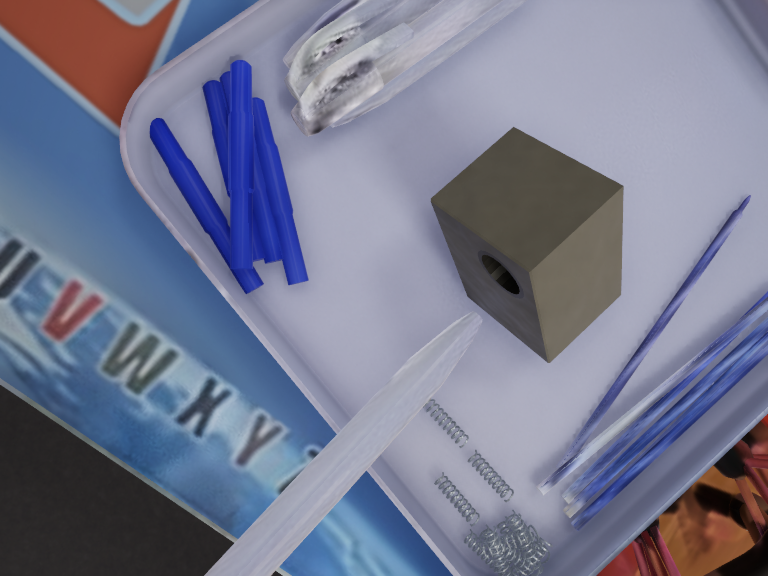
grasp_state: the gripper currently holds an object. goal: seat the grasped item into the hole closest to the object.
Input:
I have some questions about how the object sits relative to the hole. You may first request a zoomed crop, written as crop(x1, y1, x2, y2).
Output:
crop(380, 220, 610, 450)
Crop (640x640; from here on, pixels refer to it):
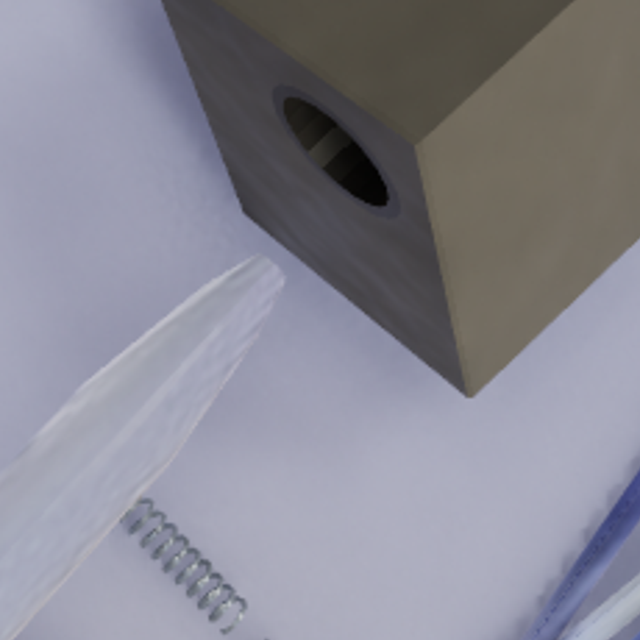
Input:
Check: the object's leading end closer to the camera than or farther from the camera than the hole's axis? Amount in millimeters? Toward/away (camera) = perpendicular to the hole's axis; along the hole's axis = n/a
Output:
closer, 3.4 mm
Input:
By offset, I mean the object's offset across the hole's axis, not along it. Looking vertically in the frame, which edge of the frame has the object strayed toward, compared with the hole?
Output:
The bottom edge
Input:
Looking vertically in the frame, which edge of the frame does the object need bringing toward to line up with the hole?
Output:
The top edge
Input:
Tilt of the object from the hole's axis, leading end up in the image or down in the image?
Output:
up
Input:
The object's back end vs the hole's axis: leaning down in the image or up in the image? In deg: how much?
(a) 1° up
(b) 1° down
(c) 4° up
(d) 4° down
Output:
d
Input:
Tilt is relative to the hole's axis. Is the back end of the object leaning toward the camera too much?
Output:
Yes
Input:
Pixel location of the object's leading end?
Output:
[270, 267]
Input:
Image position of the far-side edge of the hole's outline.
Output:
[320, 166]
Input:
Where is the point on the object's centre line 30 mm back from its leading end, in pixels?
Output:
[25, 532]
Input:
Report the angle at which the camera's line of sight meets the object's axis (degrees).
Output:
73°
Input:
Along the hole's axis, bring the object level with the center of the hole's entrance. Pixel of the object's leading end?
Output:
[372, 174]
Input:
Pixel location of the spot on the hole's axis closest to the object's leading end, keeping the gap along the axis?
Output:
[235, 242]
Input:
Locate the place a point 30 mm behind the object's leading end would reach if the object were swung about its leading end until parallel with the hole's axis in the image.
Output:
[4, 512]
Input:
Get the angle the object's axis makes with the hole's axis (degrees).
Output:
6°
